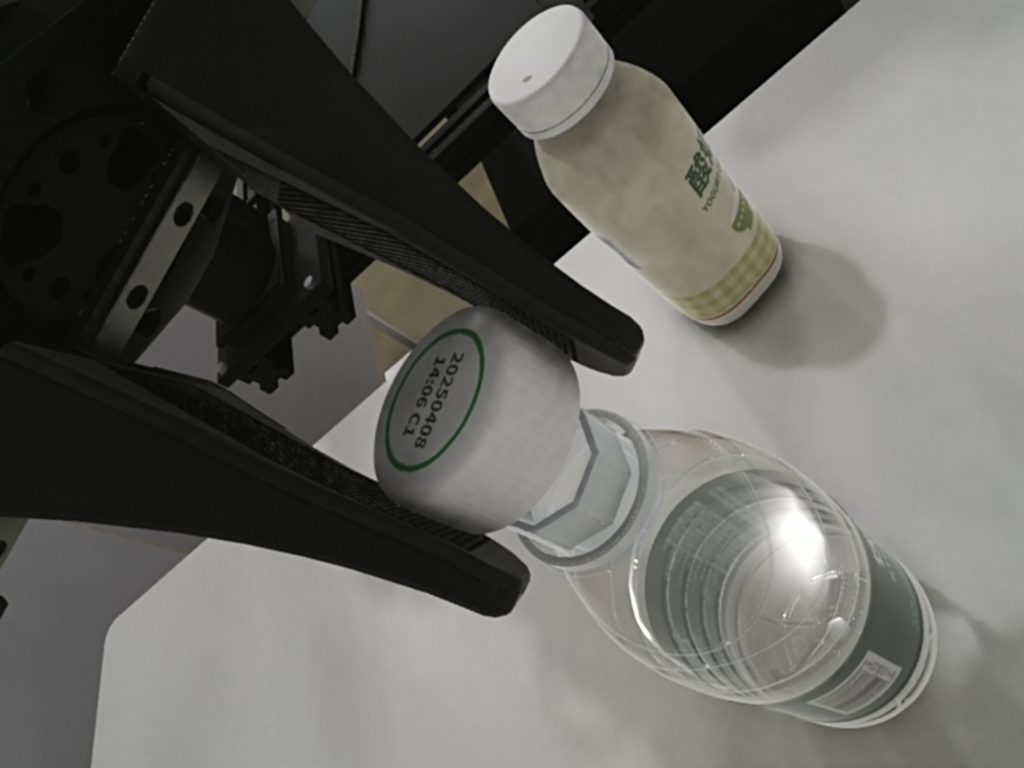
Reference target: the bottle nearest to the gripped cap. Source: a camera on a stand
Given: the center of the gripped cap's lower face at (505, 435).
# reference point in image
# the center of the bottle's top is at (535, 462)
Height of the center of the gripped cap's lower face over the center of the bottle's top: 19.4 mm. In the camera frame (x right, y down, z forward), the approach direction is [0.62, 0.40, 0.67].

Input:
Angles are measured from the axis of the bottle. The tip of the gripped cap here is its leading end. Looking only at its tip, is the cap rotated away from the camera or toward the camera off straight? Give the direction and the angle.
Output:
Toward the camera, 9°
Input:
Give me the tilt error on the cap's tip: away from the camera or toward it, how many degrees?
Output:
Toward the camera, 9°
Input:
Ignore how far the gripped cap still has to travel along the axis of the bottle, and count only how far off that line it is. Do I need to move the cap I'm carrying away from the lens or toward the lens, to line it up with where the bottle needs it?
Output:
I need to move it away from the lens.
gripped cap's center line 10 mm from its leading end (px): (455, 409)
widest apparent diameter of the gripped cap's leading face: 207 px
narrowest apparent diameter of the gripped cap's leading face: 119 px
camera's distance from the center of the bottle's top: 13.4 cm
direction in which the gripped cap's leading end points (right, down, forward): [0.72, 0.41, 0.55]
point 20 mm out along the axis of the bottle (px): (460, 421)
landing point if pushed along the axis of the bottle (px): (577, 476)
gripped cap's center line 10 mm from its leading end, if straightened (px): (461, 410)
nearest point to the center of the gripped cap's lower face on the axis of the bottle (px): (463, 423)
